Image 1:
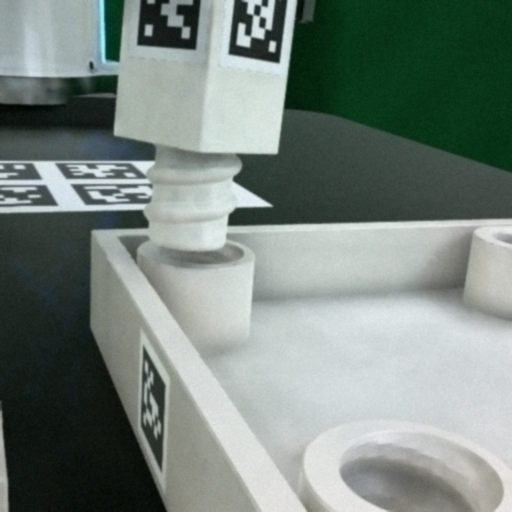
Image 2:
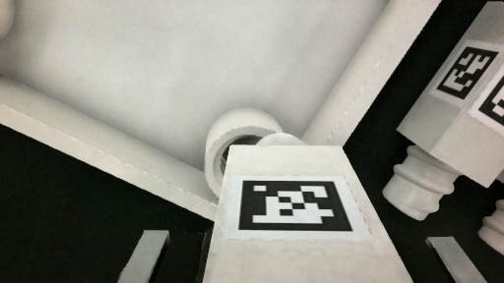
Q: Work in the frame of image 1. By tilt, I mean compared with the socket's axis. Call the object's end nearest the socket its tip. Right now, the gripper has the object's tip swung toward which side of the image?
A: Left

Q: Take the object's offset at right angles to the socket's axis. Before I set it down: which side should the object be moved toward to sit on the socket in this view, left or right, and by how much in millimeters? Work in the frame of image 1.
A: Right, 4.0 millimeters

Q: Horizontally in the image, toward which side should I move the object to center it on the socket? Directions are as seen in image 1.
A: The right.

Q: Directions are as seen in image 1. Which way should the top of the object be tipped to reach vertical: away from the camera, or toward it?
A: toward

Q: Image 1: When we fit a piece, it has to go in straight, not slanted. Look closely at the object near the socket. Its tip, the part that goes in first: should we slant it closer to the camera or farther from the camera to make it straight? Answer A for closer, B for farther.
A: B

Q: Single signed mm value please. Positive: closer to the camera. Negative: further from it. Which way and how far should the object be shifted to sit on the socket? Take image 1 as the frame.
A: -10.7

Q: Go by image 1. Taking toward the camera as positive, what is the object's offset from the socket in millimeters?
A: 10.7 mm
